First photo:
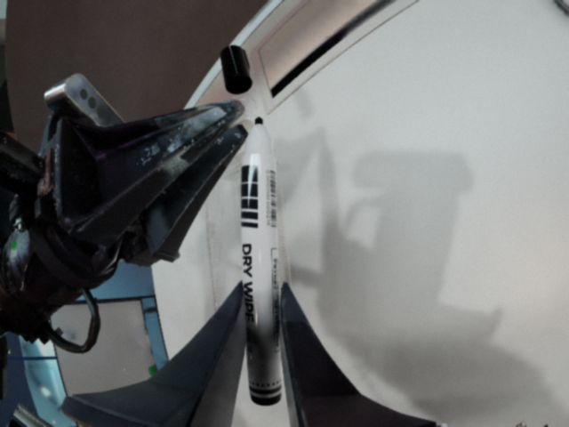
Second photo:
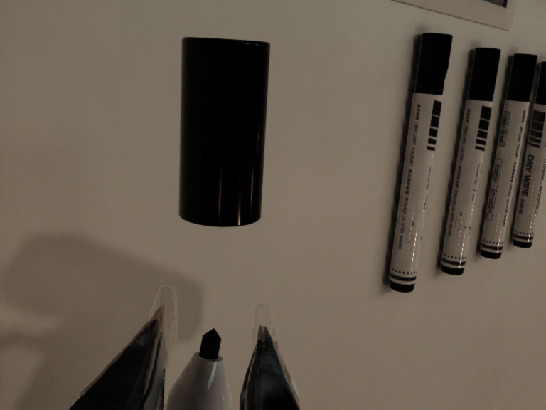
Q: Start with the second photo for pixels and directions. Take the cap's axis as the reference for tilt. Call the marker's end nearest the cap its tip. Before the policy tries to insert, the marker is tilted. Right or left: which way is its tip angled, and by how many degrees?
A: Right, 9 degrees
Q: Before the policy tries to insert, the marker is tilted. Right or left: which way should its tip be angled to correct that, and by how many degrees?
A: Left, 9 degrees
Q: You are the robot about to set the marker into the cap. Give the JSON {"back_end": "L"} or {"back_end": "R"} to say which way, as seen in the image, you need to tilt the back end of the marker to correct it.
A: {"back_end": "R"}
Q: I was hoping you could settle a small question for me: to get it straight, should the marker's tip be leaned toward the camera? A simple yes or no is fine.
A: Yes
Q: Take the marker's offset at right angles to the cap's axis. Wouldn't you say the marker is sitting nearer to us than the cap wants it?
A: No
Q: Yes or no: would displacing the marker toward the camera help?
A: Yes
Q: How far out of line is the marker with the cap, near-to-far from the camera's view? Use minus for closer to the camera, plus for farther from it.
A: +6.1 mm
